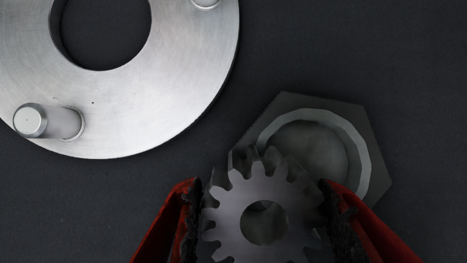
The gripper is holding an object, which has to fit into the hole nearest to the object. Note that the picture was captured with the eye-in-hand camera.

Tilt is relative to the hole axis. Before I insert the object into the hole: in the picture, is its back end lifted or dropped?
Dropped
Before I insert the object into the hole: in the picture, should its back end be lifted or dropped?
Lifted
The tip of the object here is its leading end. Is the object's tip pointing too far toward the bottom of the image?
No
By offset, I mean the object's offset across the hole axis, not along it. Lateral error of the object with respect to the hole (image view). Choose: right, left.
Left
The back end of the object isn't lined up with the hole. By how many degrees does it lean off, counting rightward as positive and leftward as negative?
+2°
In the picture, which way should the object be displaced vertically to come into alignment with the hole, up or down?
Up
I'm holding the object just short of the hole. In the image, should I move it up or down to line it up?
up
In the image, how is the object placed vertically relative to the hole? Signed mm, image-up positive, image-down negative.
-10.5 mm
